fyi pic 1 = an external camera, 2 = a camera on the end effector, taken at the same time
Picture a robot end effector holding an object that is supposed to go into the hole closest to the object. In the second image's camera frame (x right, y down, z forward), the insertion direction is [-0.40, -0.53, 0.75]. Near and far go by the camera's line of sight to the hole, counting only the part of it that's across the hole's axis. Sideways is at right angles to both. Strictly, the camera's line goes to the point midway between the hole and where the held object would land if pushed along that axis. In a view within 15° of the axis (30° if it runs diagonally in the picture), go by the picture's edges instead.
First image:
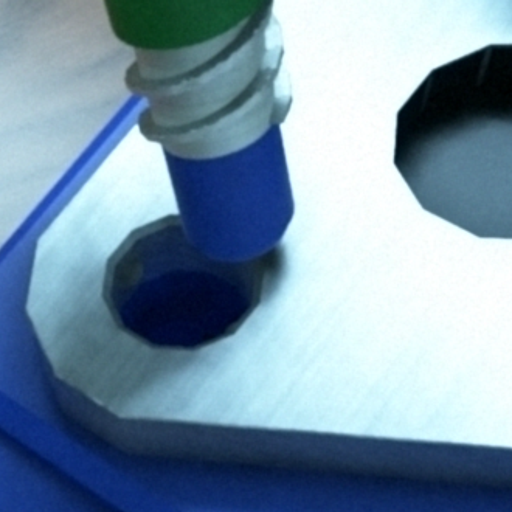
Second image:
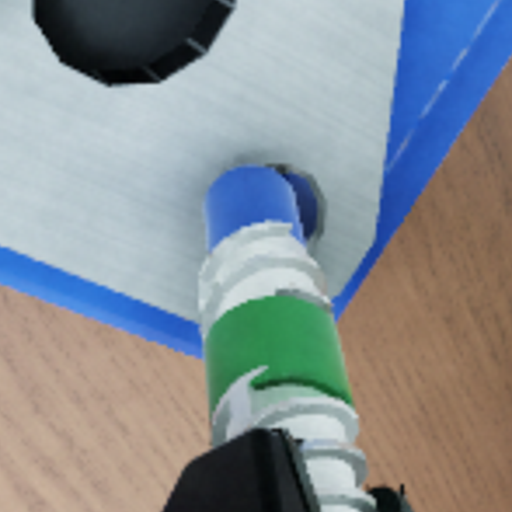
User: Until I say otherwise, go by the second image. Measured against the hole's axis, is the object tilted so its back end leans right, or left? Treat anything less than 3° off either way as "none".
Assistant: Left
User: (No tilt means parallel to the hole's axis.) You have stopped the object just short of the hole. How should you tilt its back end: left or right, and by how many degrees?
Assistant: Right, 19.9°
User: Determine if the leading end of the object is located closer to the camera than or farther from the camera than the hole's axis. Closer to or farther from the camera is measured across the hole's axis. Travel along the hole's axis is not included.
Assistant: Closer
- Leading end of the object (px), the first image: [242, 232]
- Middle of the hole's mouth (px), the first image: [182, 280]
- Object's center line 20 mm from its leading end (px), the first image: [217, 122]
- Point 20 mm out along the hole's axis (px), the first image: [179, 206]
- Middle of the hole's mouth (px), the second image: [268, 223]
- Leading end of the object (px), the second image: [247, 194]
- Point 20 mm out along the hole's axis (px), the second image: [314, 270]
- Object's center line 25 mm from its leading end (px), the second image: [261, 285]
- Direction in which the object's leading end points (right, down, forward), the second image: [-0.11, -0.72, 0.69]
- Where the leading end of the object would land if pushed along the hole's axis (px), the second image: [239, 186]
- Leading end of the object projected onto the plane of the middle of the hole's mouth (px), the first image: [241, 246]
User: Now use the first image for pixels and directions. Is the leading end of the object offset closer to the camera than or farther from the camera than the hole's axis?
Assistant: Farther
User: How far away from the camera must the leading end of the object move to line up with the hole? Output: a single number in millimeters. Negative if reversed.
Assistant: -5.4
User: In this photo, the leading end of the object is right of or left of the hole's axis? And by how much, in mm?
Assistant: 8.5 mm right
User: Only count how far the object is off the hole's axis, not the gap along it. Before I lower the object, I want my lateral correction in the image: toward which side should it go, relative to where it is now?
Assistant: The left.
